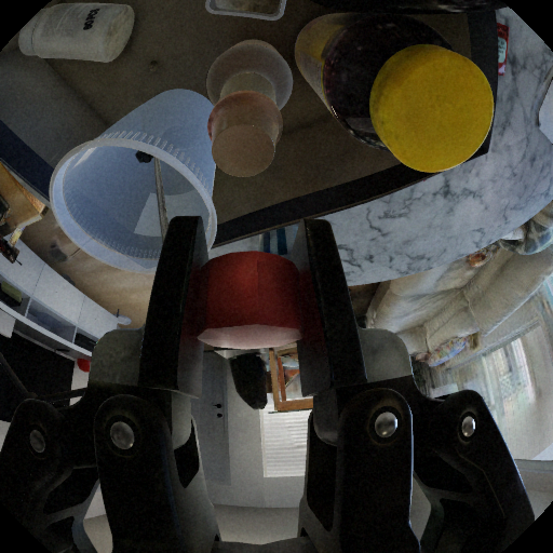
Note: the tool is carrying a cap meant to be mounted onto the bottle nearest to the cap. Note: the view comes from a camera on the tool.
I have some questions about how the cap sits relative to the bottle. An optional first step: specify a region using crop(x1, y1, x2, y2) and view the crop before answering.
crop(50, 80, 380, 410)
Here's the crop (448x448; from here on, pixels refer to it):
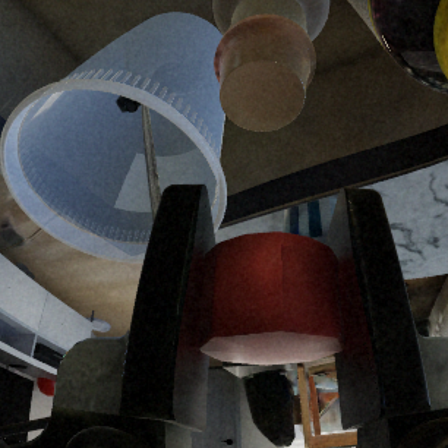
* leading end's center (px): (270, 269)
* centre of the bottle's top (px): (262, 98)
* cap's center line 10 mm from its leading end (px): (270, 324)
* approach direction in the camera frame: [-0.06, -0.85, 0.53]
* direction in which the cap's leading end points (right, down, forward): [-0.06, -0.89, 0.45]
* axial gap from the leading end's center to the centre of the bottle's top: 33 mm
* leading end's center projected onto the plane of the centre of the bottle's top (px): (271, 151)

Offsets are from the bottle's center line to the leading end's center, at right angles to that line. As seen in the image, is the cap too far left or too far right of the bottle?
Too far right

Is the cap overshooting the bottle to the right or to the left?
right

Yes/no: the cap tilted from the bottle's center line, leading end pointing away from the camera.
no

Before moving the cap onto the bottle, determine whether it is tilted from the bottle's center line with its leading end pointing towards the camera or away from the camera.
towards

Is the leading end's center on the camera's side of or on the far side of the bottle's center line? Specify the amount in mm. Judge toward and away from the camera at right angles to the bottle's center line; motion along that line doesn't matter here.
far side, 15 mm

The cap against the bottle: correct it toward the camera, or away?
toward the camera
